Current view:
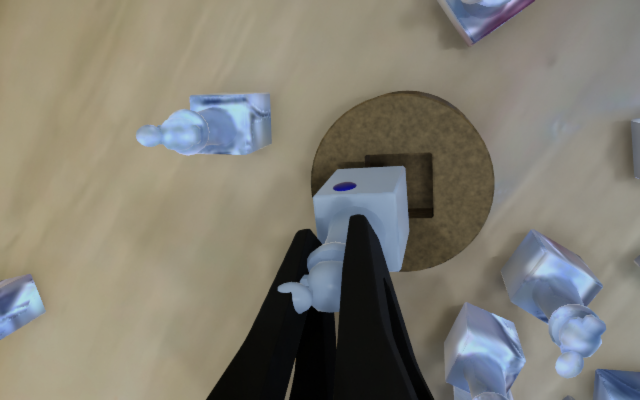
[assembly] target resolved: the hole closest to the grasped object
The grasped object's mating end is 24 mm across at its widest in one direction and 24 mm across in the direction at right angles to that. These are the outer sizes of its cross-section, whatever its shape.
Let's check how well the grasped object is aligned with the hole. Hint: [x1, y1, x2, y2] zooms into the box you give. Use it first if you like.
[230, 130, 480, 380]
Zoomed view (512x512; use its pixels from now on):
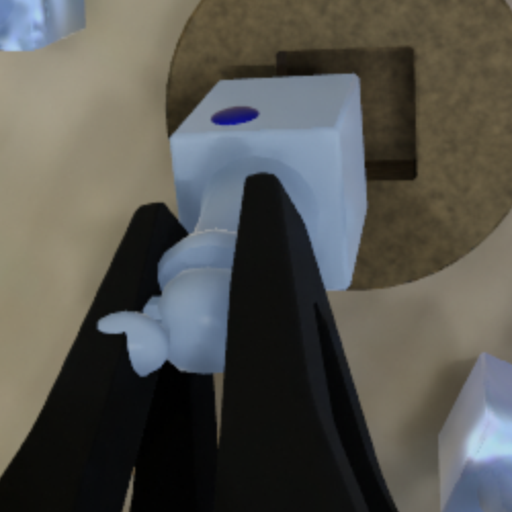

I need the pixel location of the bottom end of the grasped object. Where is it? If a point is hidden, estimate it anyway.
(292, 144)

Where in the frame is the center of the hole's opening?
(346, 115)

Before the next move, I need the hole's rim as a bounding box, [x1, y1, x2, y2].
[275, 45, 417, 182]

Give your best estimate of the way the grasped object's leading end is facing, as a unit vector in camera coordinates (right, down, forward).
[0.24, -0.29, 0.93]

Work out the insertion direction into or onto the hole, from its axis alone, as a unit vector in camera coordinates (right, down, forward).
[0.21, -0.23, 0.95]

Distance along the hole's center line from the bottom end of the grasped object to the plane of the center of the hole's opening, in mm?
Can't tell exactly from nearly end-on: about 10 to 31 mm. A side view would help.

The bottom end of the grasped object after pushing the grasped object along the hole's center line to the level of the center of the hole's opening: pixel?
(302, 124)

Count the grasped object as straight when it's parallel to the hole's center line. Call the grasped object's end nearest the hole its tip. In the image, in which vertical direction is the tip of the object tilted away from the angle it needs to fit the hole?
Up

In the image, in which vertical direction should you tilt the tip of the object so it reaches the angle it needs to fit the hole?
Down

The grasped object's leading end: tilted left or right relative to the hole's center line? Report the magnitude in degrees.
1° right

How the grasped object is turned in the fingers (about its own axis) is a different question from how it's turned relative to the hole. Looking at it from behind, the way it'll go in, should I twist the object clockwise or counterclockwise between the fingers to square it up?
counterclockwise

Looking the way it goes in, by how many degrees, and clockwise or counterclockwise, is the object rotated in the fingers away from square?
It's rotated 8° clockwise away from square.

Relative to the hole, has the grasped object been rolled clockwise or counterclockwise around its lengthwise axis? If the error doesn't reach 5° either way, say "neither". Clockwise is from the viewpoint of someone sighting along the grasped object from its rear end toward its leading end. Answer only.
neither

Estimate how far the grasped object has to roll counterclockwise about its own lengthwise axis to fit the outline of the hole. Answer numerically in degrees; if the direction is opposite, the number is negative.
-1

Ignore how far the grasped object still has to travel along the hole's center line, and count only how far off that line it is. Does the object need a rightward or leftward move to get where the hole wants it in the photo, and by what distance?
Rightward, 8 mm

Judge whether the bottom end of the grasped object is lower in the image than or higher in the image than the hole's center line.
Lower

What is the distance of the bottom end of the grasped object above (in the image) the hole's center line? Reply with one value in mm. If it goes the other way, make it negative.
-2
